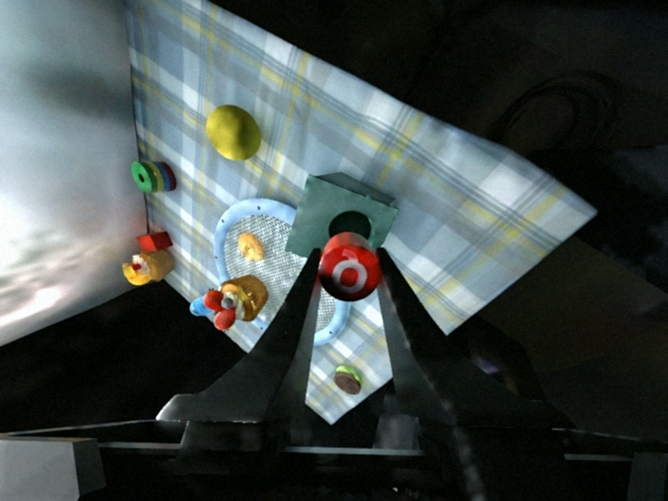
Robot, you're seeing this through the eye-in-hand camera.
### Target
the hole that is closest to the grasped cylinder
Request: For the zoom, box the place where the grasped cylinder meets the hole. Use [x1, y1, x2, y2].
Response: [290, 200, 400, 310]
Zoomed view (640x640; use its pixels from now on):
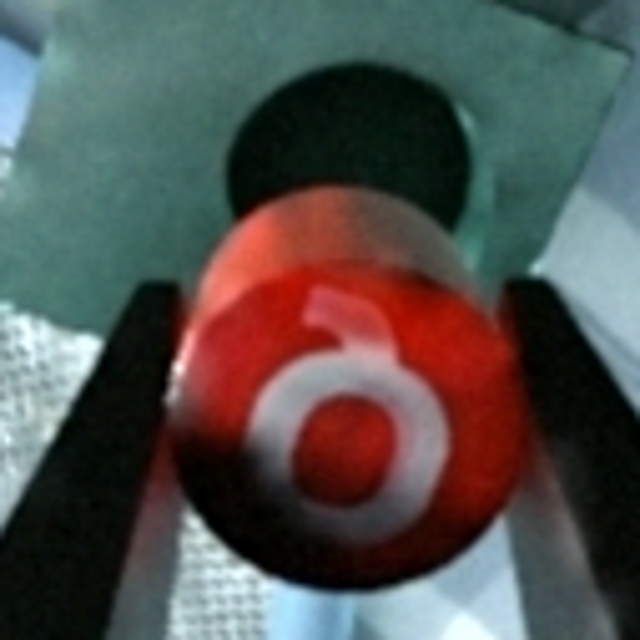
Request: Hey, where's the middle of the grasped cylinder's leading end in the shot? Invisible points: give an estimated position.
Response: (338, 325)
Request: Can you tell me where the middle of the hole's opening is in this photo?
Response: (355, 203)
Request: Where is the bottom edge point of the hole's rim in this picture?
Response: (352, 335)
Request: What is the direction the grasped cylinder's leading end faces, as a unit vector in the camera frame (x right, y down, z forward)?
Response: [0.04, -0.29, 0.96]
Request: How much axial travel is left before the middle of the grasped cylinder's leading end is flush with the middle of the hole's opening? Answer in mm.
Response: Unclear when looking along the axis: roughly 7 to 22 mm. A look from the side would help.
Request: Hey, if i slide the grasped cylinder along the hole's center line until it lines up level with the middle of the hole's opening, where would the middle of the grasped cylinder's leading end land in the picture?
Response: (331, 274)
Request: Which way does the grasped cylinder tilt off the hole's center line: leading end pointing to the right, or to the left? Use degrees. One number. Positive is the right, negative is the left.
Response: 1
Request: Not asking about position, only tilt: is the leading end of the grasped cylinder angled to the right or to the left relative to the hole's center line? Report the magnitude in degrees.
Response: right, 1 deg
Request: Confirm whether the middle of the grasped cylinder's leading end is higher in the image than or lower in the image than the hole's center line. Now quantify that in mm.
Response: lower, 8.7 mm
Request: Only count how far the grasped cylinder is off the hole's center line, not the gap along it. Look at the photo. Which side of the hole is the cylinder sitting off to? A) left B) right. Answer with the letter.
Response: A
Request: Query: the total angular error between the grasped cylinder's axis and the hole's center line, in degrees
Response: 1 deg
